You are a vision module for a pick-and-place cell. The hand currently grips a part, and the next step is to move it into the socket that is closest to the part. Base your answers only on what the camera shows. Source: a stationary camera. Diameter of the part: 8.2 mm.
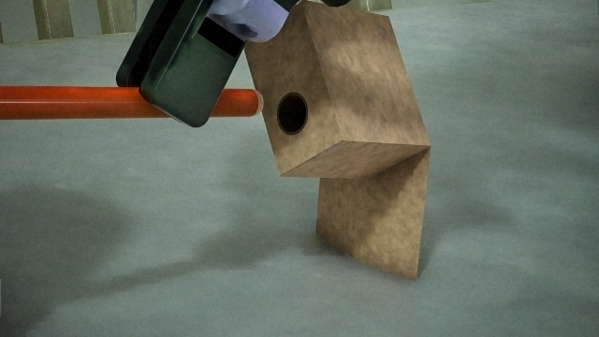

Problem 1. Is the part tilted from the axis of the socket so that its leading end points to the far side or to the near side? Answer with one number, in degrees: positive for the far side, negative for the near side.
-1
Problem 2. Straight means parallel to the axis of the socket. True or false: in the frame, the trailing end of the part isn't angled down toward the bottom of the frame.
False
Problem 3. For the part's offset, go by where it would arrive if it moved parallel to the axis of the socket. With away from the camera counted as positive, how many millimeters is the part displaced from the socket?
-0.7 mm
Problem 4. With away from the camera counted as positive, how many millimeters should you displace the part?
0.7 mm
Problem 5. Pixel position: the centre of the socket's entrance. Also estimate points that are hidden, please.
x=292, y=113
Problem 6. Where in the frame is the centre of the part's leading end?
x=255, y=102
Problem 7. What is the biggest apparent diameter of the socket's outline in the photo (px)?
37
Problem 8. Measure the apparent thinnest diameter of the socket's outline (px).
27
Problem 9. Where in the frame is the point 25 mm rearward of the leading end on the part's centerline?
x=189, y=102
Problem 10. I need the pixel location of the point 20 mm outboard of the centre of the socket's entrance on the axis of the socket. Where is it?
x=245, y=109
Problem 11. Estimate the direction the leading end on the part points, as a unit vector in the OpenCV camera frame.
[0.70, -0.04, 0.71]
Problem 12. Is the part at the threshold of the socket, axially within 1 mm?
No
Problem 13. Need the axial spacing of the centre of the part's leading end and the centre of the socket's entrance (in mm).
16.7
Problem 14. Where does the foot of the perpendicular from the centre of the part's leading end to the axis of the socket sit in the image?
x=253, y=110
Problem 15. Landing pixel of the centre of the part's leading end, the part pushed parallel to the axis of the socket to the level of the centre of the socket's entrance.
x=294, y=106
